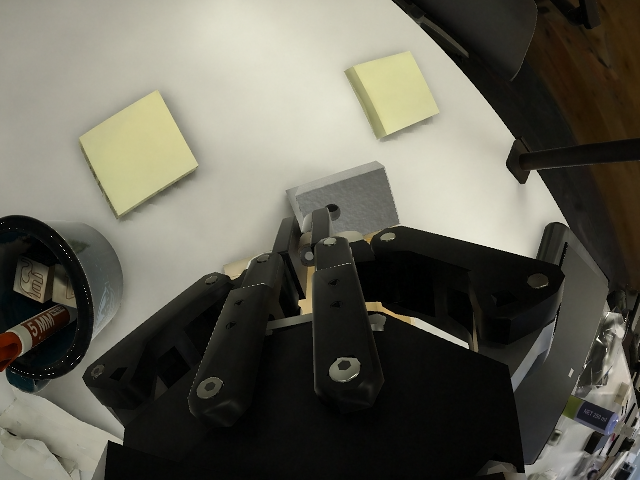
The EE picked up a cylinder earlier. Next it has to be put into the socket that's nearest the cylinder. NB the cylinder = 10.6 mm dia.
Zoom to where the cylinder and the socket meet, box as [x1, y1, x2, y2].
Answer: [270, 150, 370, 250]
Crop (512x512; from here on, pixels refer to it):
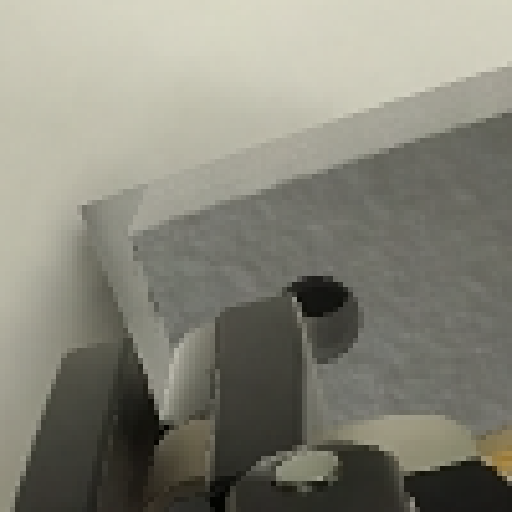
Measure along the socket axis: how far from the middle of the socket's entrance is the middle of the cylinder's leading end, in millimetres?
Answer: Can't tell exactly when looking along the axis: roughly 20 to 42 mm. A side view would settle it.
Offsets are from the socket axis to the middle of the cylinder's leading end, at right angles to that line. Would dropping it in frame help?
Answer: Yes
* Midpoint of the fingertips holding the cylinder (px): (205, 425)
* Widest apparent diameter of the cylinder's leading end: 103 px
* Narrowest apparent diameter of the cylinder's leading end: 97 px
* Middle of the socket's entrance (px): (316, 320)
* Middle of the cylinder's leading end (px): (223, 369)
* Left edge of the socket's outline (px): (270, 320)
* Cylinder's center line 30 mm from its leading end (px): (209, 476)
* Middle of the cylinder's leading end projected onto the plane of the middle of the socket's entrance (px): (234, 288)
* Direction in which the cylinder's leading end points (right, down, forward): [0.02, -0.36, 0.93]
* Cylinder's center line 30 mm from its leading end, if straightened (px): (209, 467)
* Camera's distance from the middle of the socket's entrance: 20.9 cm
